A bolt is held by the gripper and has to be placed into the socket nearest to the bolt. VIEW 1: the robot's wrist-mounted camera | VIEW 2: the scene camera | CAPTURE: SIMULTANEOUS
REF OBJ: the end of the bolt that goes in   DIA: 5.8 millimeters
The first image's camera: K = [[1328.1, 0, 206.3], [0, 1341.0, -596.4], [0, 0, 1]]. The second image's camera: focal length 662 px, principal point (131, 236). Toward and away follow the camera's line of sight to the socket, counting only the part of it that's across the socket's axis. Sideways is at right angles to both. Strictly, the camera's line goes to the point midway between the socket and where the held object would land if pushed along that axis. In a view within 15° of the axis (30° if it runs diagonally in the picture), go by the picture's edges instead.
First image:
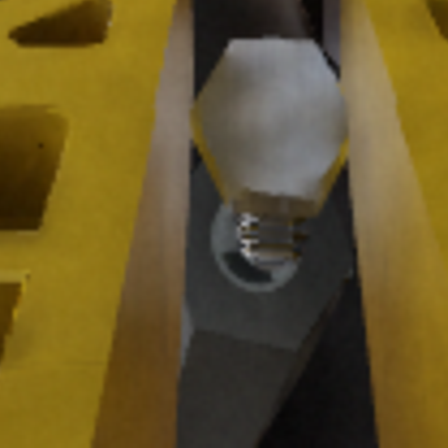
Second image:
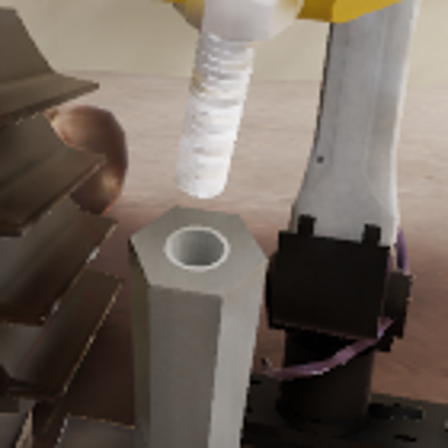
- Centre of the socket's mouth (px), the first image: (257, 238)
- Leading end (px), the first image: (271, 230)
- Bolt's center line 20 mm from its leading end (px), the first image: (273, 135)
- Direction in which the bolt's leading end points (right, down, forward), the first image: [0.03, 0.74, 0.67]
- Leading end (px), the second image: (198, 184)
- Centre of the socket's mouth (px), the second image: (196, 247)
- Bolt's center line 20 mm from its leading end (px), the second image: (232, 17)
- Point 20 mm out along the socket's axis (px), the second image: (204, 103)
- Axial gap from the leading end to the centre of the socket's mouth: 8.2 mm
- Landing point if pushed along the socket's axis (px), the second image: (195, 236)
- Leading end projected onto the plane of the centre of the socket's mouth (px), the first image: (259, 264)

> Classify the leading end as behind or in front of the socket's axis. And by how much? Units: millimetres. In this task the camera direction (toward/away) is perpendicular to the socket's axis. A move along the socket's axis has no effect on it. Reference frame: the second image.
Behind, 1.9 mm

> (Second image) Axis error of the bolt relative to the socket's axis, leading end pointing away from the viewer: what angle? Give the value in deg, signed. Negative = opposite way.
-1

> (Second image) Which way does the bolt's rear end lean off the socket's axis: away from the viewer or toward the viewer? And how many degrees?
Away, 1°

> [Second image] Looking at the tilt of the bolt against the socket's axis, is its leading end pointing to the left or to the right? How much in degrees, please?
Left, 7°

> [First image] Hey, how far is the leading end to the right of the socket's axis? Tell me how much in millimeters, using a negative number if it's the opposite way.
0.9

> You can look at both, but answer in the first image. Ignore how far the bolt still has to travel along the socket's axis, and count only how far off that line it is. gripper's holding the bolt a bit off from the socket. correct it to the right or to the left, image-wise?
to the left
